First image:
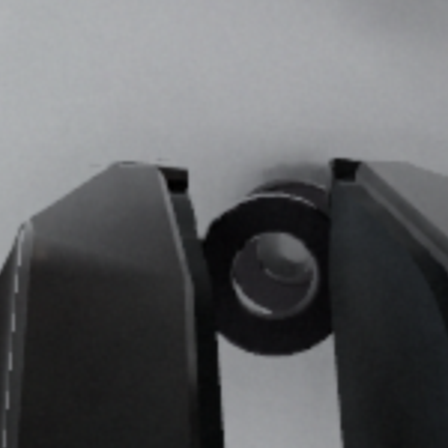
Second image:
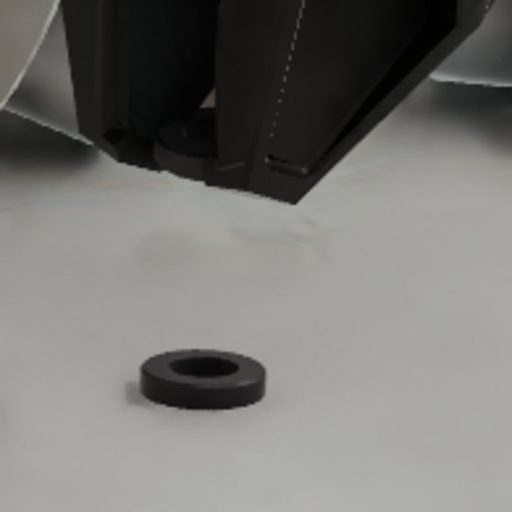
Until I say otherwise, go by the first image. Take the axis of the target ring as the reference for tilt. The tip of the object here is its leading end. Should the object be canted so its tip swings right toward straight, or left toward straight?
Left
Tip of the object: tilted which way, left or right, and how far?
5° to the right
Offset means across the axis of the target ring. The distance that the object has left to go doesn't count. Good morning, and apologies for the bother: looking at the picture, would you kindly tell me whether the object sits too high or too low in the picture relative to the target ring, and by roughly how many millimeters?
Too high, by 3.3 mm
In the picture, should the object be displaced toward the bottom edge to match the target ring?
Yes
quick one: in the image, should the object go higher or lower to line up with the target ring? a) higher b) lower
b
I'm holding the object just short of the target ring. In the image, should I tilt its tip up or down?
Up
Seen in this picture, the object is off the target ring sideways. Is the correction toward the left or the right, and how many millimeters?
Toward the right, 4.7 mm
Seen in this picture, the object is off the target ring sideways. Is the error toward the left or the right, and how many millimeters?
Toward the left, 4.7 mm
